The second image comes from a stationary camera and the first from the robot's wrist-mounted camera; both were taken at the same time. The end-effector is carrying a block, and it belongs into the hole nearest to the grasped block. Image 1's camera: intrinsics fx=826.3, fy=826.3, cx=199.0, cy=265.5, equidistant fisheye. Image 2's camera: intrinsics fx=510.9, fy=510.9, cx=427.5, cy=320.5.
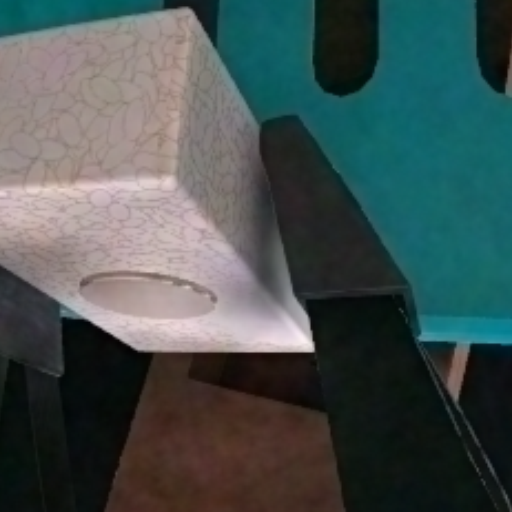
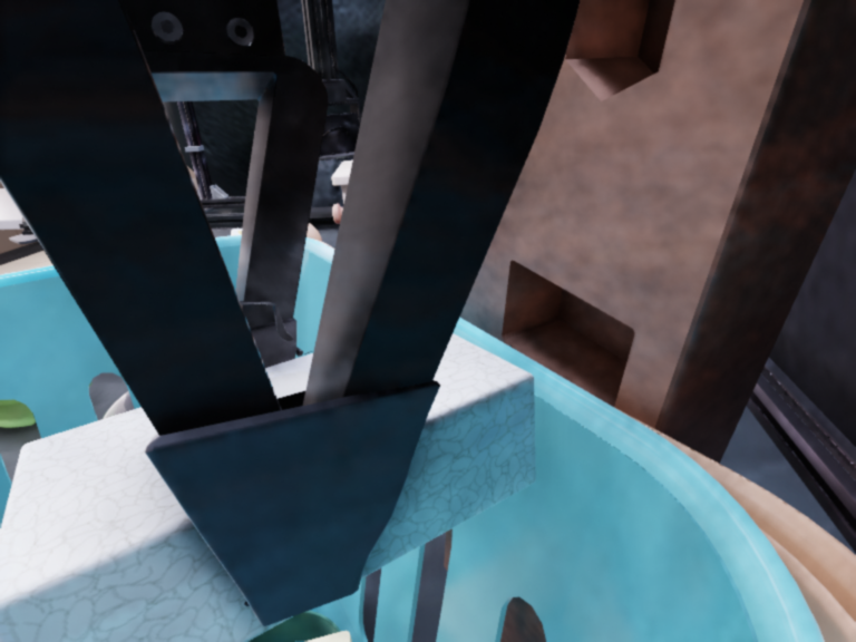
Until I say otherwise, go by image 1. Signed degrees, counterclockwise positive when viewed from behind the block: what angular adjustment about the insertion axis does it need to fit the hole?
-12.3
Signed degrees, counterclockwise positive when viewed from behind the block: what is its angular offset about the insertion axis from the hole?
+12.3
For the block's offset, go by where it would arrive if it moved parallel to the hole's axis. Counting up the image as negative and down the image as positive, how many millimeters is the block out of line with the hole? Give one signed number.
-3.5 mm
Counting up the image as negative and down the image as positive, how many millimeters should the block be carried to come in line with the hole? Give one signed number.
+3.5 mm
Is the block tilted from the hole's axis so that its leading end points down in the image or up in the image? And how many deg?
down, 0.2°
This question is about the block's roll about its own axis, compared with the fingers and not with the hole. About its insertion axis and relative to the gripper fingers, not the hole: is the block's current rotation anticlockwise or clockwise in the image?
clockwise
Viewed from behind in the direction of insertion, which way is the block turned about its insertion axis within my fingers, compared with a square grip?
Clockwise
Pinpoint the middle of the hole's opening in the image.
(276, 346)
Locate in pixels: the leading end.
(228, 296)
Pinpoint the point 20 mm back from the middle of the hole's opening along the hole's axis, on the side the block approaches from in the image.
(249, 319)
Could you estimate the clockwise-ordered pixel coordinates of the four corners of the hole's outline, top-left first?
(215, 281), (370, 312), (343, 416), (186, 378)
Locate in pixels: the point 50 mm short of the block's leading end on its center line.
(108, 175)
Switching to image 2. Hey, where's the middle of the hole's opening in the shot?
(557, 335)
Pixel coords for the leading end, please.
(475, 391)
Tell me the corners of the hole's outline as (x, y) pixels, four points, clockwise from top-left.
(510, 258), (635, 330), (610, 421), (501, 338)
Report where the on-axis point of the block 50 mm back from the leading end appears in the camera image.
(190, 509)
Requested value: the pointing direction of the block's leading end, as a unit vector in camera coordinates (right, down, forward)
[0.85, -0.27, 0.46]
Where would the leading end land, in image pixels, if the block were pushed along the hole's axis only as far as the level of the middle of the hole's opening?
(567, 353)
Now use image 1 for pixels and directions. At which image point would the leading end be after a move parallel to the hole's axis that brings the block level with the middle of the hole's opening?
(264, 330)
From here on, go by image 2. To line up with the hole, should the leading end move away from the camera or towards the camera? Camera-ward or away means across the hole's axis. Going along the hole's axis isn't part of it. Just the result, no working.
away
